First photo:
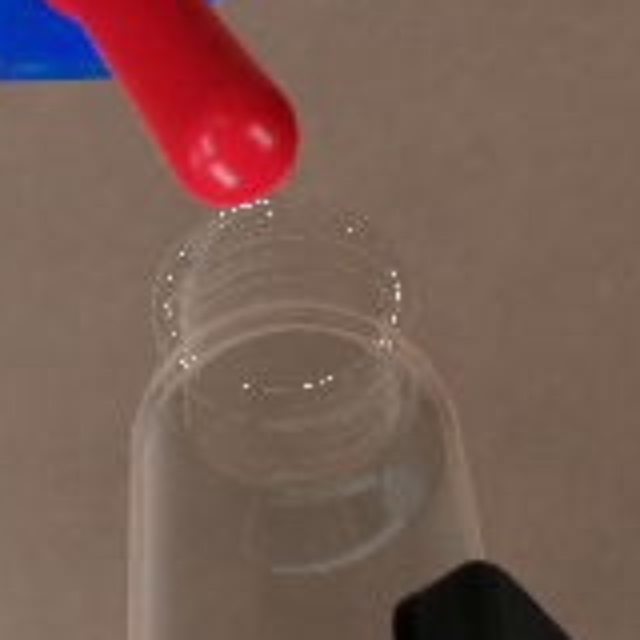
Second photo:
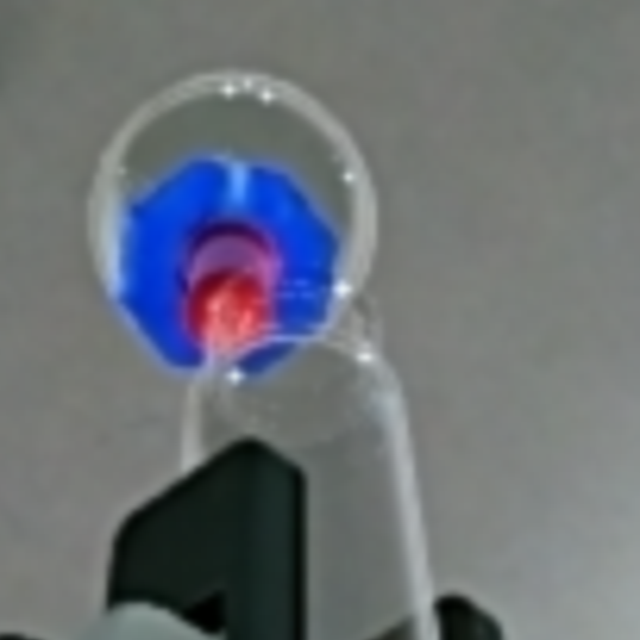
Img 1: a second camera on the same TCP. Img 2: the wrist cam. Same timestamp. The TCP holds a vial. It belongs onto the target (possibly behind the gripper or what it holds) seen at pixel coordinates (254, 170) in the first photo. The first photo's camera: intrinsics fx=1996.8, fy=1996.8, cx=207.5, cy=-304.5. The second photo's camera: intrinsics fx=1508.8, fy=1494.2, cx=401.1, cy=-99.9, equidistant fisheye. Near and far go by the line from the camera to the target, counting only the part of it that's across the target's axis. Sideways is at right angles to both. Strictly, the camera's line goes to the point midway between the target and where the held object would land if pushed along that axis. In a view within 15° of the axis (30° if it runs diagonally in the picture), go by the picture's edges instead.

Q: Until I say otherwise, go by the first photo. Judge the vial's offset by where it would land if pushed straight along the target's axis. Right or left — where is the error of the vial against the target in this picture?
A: Left
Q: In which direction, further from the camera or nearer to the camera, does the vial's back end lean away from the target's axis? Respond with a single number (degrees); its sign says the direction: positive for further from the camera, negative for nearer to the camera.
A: -12
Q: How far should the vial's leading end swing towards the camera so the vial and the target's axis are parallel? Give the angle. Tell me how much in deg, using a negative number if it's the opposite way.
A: 12
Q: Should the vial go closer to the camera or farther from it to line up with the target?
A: Closer
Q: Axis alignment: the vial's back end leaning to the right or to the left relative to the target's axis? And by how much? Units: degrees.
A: left, 18°
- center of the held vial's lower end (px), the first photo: [281, 297]
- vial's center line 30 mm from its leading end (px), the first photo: [304, 553]
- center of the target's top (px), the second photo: [226, 320]
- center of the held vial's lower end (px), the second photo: [292, 329]
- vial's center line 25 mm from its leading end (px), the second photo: [296, 445]
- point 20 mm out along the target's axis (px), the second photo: [224, 355]
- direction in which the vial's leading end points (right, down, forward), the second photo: [-0.08, -0.31, 0.95]
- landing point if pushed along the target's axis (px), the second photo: [290, 317]
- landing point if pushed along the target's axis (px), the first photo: [249, 248]
